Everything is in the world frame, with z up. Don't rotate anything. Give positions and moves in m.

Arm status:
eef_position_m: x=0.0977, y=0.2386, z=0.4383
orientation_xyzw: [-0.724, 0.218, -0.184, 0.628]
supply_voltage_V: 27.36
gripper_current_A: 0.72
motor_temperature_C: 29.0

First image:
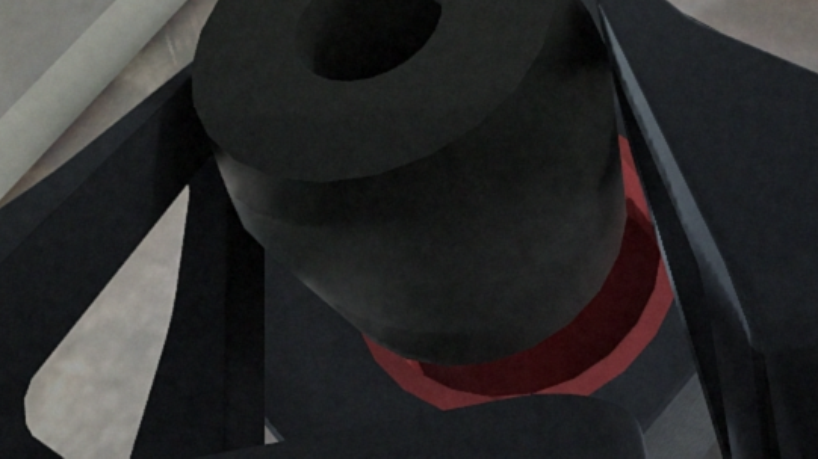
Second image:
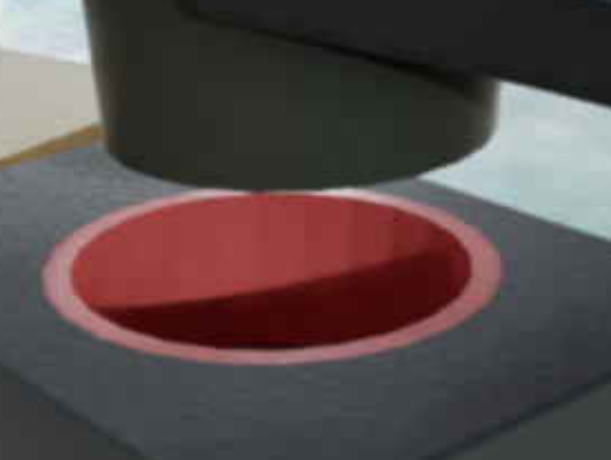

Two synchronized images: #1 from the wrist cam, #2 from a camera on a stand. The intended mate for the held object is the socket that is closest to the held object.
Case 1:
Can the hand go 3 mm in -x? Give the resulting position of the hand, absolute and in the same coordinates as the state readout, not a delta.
x=0.0947, y=0.2386, z=0.4383
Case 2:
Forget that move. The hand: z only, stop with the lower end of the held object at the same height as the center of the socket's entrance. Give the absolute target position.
x=0.0977, y=0.2386, z=0.4193
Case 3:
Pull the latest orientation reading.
[-0.724, 0.218, -0.184, 0.628]
